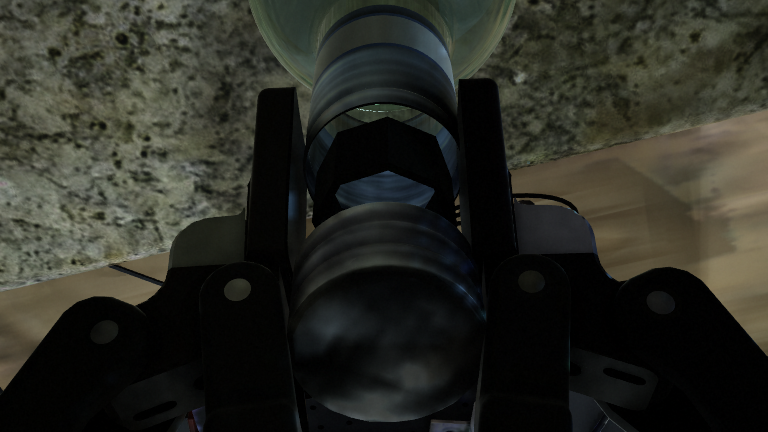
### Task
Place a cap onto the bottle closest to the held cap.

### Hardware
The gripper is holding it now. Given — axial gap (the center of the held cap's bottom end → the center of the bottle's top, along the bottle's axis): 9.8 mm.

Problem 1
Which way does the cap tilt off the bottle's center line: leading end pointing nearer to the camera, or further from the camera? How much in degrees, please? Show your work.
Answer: If it were straight, the cap would be seen about 40° from end-on
It's seen about 37° from end-on
Its back end leans 40 - 37 = 3° nearer to the camera, so its leading end points further from the camera
So: 3° further
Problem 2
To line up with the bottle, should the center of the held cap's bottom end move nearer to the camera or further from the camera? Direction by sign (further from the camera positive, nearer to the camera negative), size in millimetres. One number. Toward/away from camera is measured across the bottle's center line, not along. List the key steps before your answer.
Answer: Leading end at x=385, y=276, bottle at x=384, y=224
Gap along the axis ≈ 9.8 mm
Pushed straight on, it lands at x=385, y=239
Its miss has a component of 14.6 px further from the camera
Scale that way ≈ 4.74 px/mm
Offset = 14.6 / 4.74 = 3.1 mm
So: -3.1
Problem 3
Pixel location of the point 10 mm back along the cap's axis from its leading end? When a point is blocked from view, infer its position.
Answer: x=386, y=316
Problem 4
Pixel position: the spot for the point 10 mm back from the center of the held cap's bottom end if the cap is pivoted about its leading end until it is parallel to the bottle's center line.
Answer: x=385, y=318
